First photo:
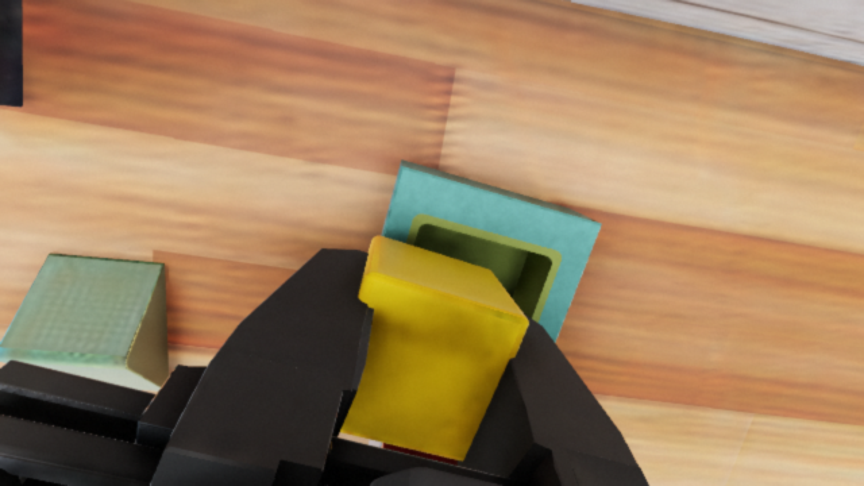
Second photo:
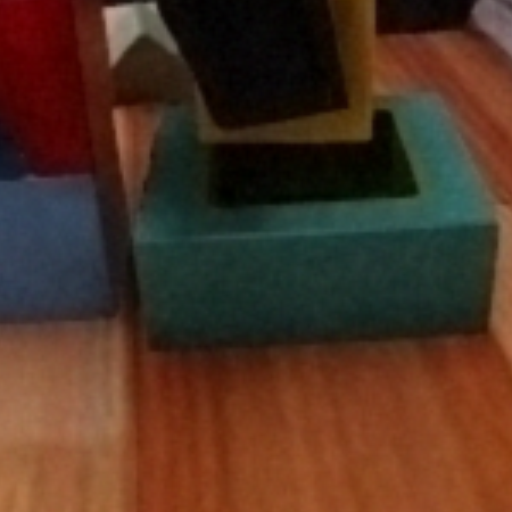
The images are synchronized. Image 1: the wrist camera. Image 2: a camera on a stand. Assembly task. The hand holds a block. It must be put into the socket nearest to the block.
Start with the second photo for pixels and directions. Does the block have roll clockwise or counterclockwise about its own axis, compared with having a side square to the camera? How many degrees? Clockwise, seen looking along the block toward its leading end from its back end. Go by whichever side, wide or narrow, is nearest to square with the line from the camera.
Clockwise, 1°
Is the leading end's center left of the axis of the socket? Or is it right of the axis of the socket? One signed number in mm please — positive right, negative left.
-3.5
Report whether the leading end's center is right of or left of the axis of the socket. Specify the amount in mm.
Left, 3.5 mm
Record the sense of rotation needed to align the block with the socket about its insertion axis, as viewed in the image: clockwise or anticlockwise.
anticlockwise
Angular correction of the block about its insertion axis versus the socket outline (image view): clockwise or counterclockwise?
counterclockwise
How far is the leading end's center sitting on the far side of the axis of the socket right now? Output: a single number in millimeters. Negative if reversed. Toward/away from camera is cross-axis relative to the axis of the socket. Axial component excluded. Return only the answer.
12.3
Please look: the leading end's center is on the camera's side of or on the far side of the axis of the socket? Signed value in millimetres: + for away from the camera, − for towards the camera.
12.3
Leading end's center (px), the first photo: (415, 309)
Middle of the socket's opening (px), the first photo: (467, 305)
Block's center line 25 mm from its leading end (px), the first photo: (421, 363)
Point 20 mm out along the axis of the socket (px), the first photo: (482, 345)
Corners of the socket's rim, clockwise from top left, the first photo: (420, 221), (554, 258), (509, 379), (383, 351)
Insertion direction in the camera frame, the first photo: [-0.07, -0.26, 0.96]
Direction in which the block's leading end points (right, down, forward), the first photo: [-0.09, -0.23, 0.97]
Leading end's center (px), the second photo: (285, 109)
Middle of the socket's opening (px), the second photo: (307, 154)
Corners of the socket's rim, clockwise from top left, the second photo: (212, 119), (390, 109), (421, 196), (205, 208)
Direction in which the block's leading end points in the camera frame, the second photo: [0.06, 0.86, 0.51]
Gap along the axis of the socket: 3.0 mm
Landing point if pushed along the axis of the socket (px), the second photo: (286, 124)
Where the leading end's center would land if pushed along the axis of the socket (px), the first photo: (414, 304)
